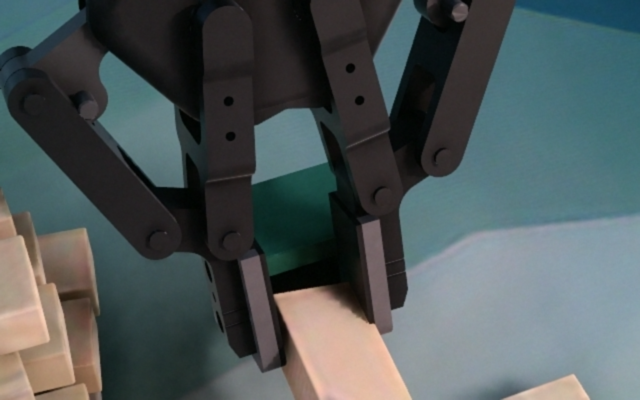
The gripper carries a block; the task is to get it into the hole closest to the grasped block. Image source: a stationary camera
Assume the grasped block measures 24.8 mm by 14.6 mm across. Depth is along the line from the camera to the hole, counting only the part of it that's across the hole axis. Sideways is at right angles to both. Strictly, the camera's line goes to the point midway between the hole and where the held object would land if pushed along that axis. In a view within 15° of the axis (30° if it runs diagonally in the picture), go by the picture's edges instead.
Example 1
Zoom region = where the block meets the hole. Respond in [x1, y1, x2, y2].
[200, 150, 450, 400]
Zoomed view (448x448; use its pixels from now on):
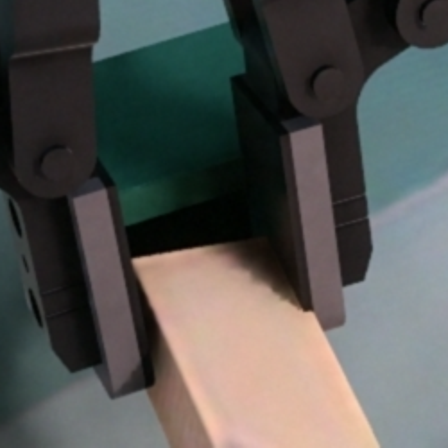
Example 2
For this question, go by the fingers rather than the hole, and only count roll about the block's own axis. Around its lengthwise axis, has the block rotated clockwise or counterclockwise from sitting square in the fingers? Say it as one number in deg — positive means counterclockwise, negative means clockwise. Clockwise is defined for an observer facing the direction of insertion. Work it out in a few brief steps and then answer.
Across its leading end, its midline runs from (119, 287) to (265, 261)
Square in the fingers, that would run from (118, 297) to (267, 251)
So it's rolled about 12° clockwise
Final answer: -12
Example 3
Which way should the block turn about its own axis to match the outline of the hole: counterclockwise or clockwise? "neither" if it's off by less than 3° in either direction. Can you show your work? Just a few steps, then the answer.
Across its leading end, its midline runs from (119, 287) to (265, 261)
Matched to the hole, that would run from (118, 298) to (267, 250)
So it's rolled about 13° clockwise
Final answer: counterclockwise
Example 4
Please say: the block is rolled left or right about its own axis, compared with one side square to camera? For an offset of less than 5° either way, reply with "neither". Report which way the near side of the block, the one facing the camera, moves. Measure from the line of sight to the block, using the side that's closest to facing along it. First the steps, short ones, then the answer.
Across its leading end, its midline runs from (119, 287) to (265, 261)
Square to the camera, that would run from (121, 307) to (265, 240)
So it's rolled about 26° right
Final answer: right
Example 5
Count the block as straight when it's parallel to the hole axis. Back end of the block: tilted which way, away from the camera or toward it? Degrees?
Away from the camera, 14°
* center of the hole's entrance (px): (201, 241)
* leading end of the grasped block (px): (193, 274)
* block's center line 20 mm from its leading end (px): (240, 374)
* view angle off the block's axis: 56°
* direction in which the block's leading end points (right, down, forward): [-0.36, -0.71, 0.61]
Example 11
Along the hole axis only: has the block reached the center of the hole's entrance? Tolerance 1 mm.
no
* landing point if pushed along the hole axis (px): (180, 250)
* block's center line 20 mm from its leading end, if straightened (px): (239, 352)
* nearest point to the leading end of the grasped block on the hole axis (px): (215, 265)
